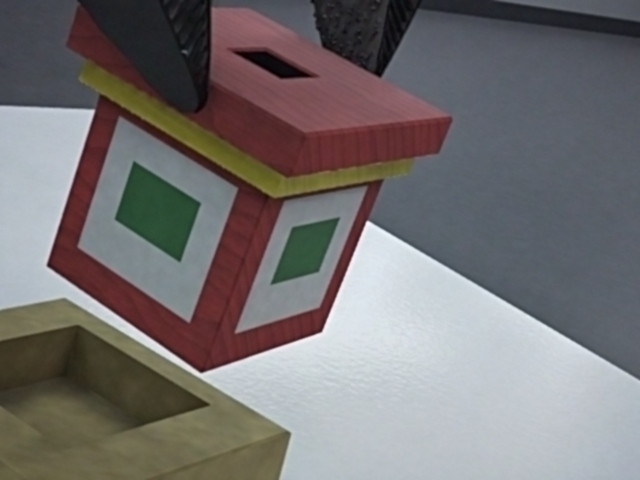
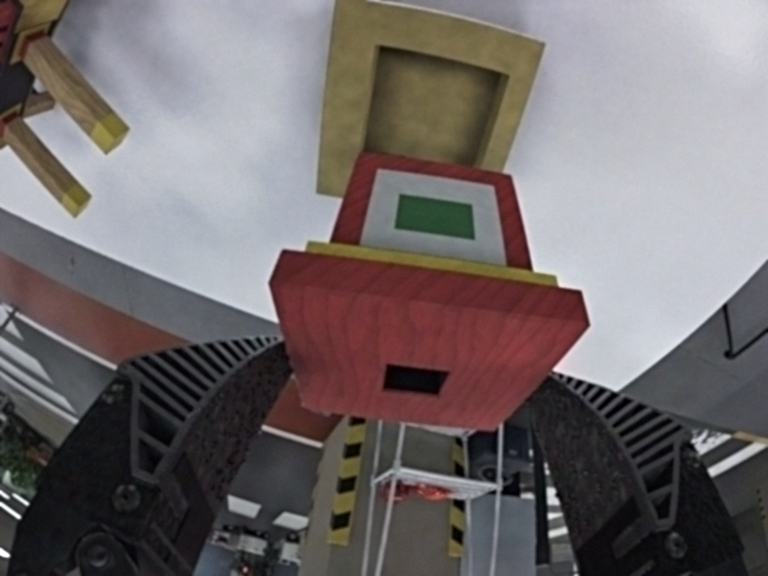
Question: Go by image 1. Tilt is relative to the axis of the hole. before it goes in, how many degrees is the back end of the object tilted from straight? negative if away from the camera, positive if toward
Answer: +4°
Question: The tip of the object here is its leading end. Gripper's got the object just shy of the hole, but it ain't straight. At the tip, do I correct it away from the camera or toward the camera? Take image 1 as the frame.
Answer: Toward
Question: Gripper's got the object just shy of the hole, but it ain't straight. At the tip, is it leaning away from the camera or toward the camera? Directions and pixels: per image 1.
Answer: Away
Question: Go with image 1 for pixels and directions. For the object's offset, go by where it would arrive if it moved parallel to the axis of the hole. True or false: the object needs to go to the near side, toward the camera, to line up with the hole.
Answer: False
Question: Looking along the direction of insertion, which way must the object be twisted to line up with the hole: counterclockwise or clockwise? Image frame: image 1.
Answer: clockwise
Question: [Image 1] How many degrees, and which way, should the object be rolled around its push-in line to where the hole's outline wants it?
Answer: 4° clockwise.
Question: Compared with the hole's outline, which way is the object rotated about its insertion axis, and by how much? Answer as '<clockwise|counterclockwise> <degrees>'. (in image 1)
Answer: counterclockwise 4
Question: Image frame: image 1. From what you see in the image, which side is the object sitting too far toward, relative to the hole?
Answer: The right
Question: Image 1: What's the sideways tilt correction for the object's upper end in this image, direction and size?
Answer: Left, 6°
